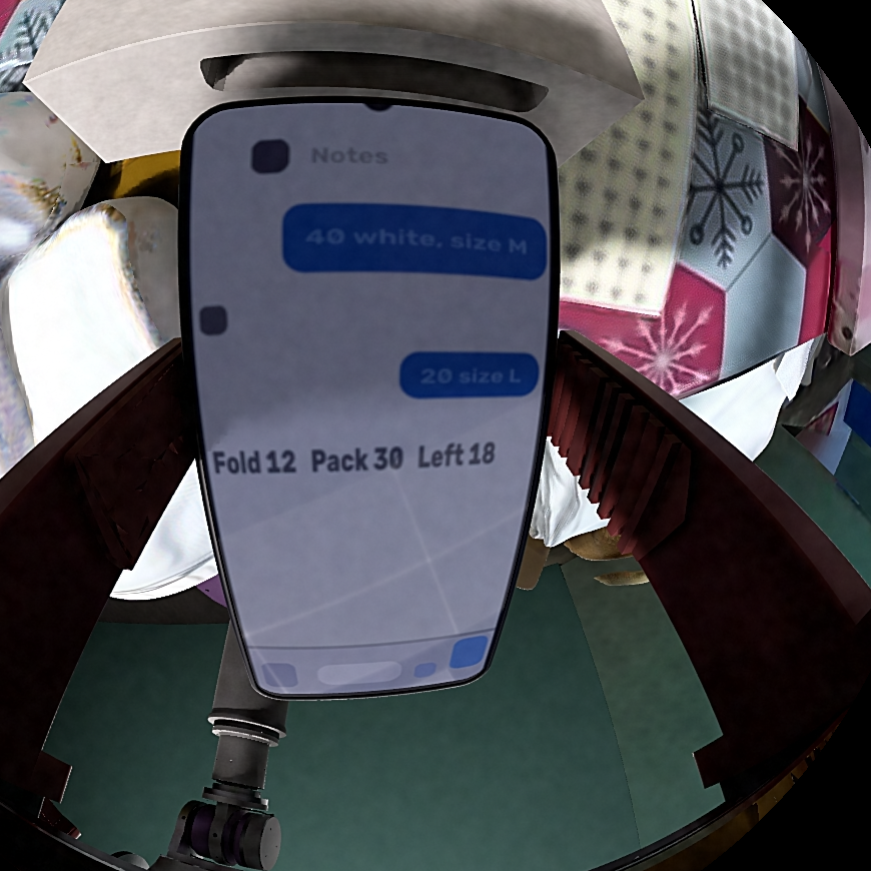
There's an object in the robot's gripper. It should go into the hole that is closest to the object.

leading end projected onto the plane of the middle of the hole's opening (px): [376, 57]
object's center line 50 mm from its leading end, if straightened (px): [377, 362]
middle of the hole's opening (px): [379, 72]
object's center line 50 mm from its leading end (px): [377, 359]
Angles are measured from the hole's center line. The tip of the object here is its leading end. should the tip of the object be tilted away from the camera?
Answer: yes
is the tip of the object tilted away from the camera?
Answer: no
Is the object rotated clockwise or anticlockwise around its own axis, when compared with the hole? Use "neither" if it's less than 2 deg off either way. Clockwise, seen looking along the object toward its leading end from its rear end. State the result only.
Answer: neither
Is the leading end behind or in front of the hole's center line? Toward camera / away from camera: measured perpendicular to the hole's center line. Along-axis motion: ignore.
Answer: in front
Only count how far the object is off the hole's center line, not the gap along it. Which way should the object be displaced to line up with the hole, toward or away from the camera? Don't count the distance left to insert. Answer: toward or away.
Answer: away
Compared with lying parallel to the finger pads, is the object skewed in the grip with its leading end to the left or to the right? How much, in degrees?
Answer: right, 1 deg
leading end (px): [377, 102]
